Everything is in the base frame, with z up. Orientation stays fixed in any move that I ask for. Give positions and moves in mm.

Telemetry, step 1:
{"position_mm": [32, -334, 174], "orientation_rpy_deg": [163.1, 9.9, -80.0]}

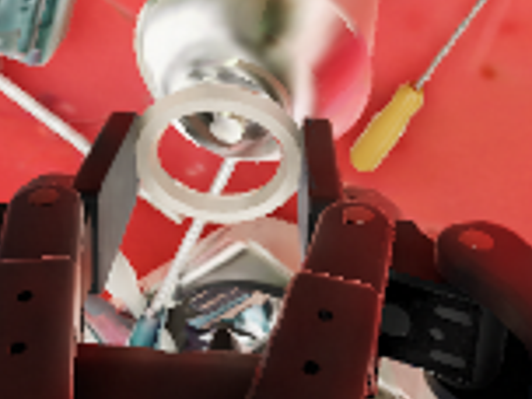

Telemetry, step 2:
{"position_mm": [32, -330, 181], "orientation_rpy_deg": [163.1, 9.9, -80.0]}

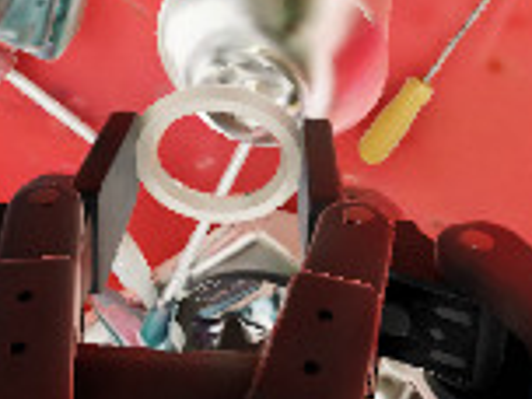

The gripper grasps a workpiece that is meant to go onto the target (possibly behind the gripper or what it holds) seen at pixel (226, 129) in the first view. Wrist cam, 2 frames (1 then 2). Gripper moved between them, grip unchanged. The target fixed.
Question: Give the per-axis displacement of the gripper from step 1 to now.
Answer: [0, 4, 7]
